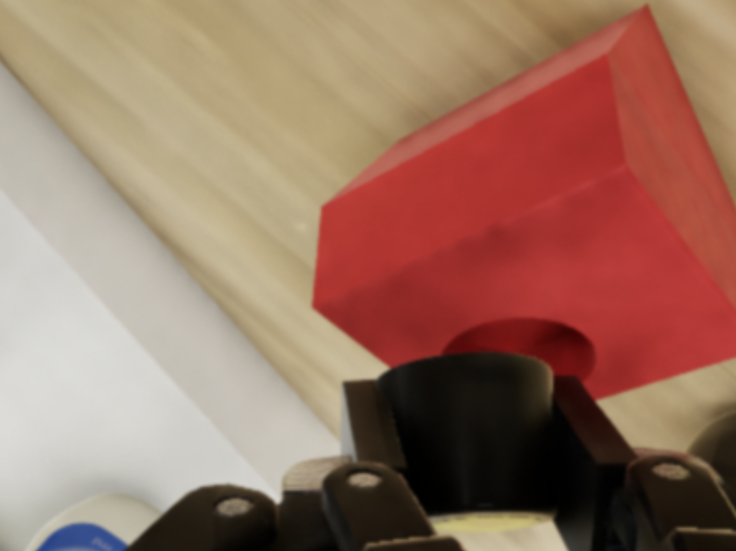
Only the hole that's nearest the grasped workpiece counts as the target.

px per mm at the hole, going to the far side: 2.4

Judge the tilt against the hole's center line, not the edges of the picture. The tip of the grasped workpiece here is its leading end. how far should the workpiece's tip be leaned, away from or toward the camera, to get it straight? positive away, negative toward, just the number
+16.8°

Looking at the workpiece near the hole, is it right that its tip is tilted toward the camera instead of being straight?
Yes
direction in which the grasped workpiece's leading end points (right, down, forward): [-0.03, -0.95, 0.32]
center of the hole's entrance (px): [516, 363]
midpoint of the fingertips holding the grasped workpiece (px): [455, 426]
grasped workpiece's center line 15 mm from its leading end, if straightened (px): [462, 451]
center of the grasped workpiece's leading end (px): [461, 379]
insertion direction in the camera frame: [0.09, -0.82, 0.56]
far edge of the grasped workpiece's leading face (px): [463, 401]

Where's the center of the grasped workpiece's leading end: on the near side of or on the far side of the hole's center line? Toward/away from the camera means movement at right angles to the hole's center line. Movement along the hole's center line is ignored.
near side

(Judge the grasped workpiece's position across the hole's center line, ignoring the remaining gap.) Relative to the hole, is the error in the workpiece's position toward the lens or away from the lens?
Toward the lens
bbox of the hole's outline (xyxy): [439, 318, 596, 403]
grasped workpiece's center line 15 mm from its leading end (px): [468, 459]
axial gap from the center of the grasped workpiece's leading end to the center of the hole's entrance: 27.1 mm
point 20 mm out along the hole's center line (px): [521, 440]
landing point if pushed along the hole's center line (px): [459, 265]
